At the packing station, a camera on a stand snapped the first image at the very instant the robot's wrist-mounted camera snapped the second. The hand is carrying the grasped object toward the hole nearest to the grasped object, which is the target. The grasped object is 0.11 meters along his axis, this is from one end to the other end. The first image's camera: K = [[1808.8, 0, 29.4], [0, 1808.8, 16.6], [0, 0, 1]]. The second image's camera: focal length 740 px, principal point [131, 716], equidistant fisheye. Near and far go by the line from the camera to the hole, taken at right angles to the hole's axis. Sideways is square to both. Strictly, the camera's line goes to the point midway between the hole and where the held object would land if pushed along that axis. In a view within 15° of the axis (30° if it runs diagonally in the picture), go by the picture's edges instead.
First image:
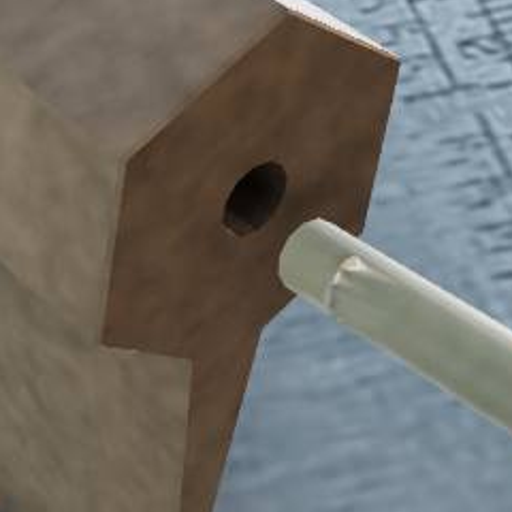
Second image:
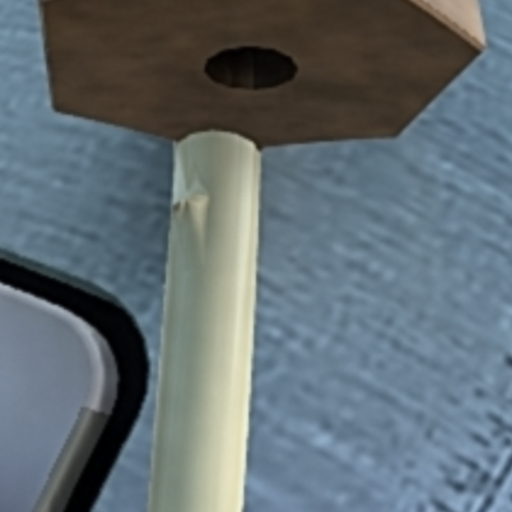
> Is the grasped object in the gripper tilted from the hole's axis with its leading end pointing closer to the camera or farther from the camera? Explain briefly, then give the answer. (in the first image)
Leading end at [308, 255]
20 mm back along its center line: [458, 348]
If it were straight, that would be at [467, 372]
The difference has a component of 17.6 px closer to the camera
At about 5.0 px/mm, that's 17.6 / 5.0 = 3.5 mm
Its tail end leans asin(3.5 / 20) = 10° that way, so its leading end points farther from the camera
Answer: farther

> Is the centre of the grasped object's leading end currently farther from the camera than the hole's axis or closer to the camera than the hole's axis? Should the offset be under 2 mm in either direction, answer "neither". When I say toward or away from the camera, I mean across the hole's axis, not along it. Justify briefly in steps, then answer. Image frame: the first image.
The first image: leading end at [308, 255], hole at [255, 199]
The second image: leading end at [217, 153], hole at [250, 69]
Let g be the gap along the axis, d the offset away from the first image's camera, and s the offset downward in the first image
s ≈ 1.3 mm
In the first image it looks 7.2 mm out along the axis: 0.84 g + 0.54 d = 7.2
In the second image it looks -3.3 mm across the axis (right is positive): 0.59 d - 0.8 s = -3.3
Solving: g = 11.0 mm, d = -3.8 mm
Answer: closer

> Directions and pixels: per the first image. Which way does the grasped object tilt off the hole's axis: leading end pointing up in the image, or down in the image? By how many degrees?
down, 4 degrees
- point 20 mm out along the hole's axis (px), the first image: [399, 305]
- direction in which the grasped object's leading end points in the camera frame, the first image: [-0.54, -0.31, 0.79]
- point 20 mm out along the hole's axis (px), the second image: [258, 248]
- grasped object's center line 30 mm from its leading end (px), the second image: [198, 462]
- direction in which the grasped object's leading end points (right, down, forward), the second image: [0.08, -0.99, -0.15]
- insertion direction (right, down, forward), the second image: [-0.01, -0.95, -0.32]
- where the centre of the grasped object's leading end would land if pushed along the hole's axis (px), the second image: [214, 57]
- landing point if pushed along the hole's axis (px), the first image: [230, 197]

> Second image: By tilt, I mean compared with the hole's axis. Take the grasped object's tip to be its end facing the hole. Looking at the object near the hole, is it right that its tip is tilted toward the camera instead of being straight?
No

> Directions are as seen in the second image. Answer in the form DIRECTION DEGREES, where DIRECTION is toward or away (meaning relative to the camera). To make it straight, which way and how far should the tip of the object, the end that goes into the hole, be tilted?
toward 10
